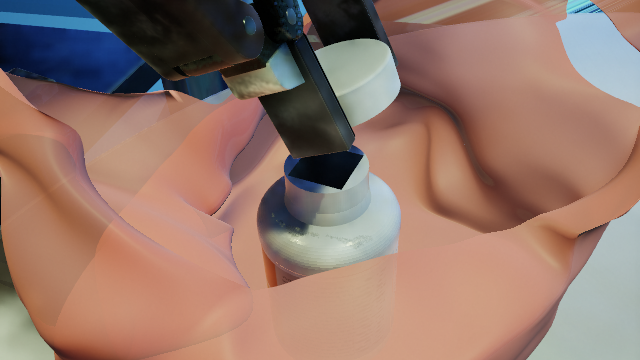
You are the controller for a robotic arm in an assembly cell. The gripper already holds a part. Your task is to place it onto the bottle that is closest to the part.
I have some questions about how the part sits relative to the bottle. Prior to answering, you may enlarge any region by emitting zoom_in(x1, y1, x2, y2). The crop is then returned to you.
zoom_in(200, 0, 430, 230)
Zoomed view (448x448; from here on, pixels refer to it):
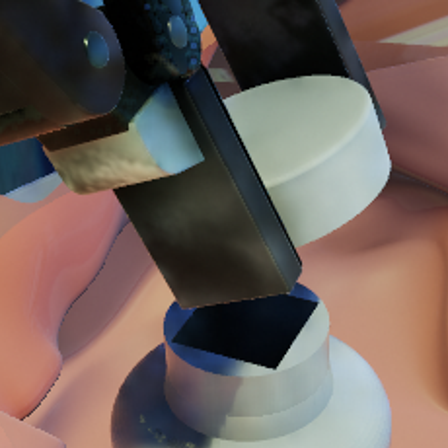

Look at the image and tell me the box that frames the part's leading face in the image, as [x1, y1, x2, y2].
[171, 134, 390, 261]

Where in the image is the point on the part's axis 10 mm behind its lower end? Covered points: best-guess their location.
(259,143)

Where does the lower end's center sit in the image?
(278,194)

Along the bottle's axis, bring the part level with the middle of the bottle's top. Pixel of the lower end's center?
(281,321)

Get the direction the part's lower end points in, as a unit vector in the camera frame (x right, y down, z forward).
[0.34, 0.77, 0.54]

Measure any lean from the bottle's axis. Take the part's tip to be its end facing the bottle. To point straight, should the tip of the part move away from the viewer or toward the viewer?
away

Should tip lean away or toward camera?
away

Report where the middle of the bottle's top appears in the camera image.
(246,321)

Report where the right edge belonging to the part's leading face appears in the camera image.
(389,159)

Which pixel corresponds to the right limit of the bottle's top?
(329,318)

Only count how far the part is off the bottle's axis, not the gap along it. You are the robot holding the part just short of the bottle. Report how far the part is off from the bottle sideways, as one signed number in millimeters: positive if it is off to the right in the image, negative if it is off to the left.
+6.5 mm

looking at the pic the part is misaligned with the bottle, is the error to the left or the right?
to the right

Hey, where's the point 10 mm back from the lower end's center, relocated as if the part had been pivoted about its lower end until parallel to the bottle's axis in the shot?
(277,143)

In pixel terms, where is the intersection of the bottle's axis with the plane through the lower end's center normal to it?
(240,194)

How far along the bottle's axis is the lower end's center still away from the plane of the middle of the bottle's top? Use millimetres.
27.7 mm
